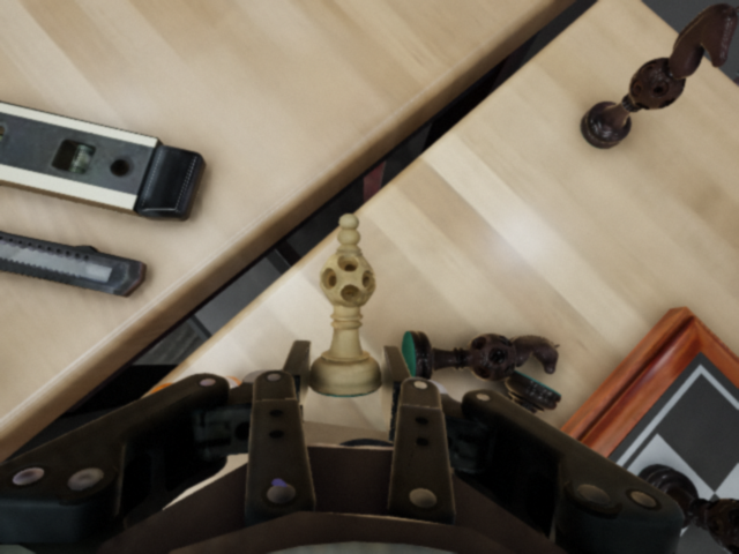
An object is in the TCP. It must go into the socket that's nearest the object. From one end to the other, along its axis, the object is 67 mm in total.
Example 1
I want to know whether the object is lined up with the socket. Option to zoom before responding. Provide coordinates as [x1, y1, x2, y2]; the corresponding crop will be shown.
[90, 110, 510, 530]
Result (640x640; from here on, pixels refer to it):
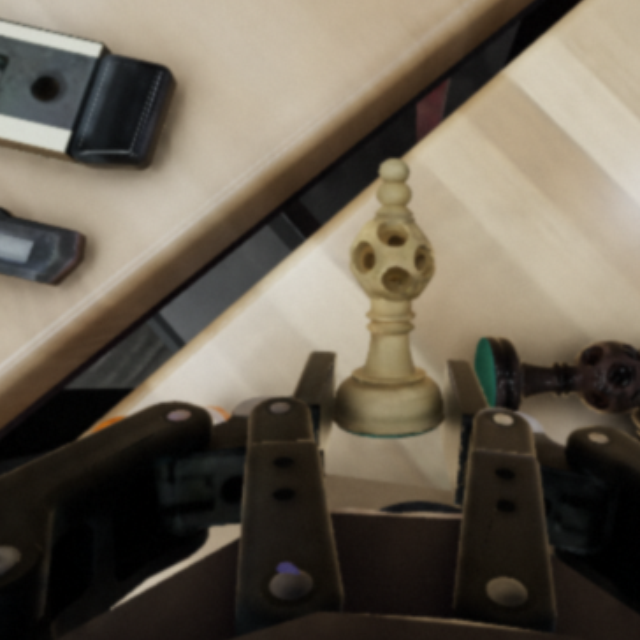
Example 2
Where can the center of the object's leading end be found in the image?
[388, 419]
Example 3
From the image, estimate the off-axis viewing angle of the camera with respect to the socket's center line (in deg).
62 degrees
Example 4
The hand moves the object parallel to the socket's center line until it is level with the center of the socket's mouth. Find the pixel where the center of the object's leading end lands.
[386, 525]
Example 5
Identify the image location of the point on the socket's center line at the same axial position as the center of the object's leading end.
[424, 422]
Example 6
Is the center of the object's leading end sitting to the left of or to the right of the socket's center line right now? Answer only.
Left
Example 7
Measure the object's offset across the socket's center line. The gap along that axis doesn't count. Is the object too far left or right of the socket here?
left
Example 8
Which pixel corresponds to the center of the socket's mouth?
[422, 529]
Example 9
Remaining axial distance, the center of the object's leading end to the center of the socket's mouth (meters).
0.029 m
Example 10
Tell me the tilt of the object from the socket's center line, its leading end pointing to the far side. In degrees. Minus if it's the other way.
0
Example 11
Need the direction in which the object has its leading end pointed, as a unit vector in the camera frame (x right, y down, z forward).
[-0.02, 1.00, 0.09]
